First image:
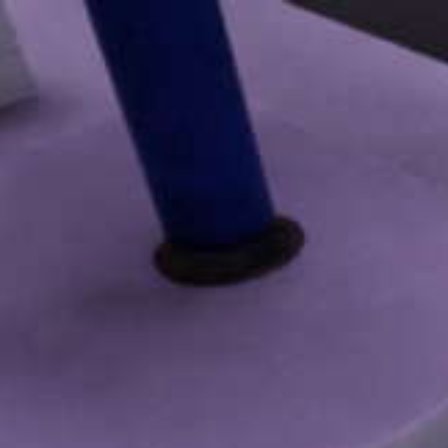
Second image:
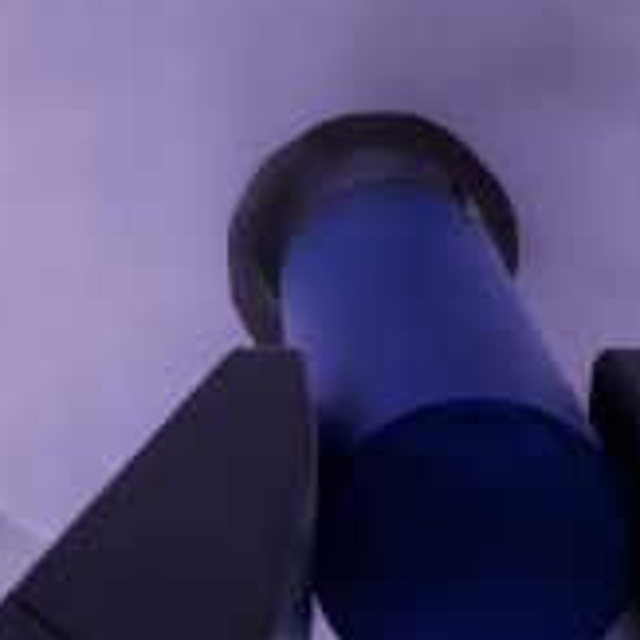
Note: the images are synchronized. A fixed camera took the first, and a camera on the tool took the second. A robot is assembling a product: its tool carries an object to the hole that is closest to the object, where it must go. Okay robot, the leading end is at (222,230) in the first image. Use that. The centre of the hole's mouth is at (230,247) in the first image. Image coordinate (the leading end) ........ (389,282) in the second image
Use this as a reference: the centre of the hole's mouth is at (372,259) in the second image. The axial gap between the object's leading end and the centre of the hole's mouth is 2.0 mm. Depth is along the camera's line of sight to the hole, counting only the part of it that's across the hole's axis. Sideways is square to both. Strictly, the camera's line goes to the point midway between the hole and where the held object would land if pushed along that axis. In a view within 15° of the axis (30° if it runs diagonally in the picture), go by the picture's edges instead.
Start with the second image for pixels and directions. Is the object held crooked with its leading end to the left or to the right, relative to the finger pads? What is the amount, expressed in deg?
Right, 1 degree
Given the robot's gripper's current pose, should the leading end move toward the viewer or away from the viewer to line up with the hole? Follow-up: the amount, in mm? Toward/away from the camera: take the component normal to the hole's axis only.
Toward, 2 mm
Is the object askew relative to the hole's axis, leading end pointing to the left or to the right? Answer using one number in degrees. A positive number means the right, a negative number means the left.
1
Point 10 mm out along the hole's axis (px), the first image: (209,183)
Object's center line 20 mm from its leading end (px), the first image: (181,96)
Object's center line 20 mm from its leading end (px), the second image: (414,366)
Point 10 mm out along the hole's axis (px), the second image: (385,296)
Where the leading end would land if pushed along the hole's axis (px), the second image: (386,275)
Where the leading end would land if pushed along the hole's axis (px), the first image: (226,242)
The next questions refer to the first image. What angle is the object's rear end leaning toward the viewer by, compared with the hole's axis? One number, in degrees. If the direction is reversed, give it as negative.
1
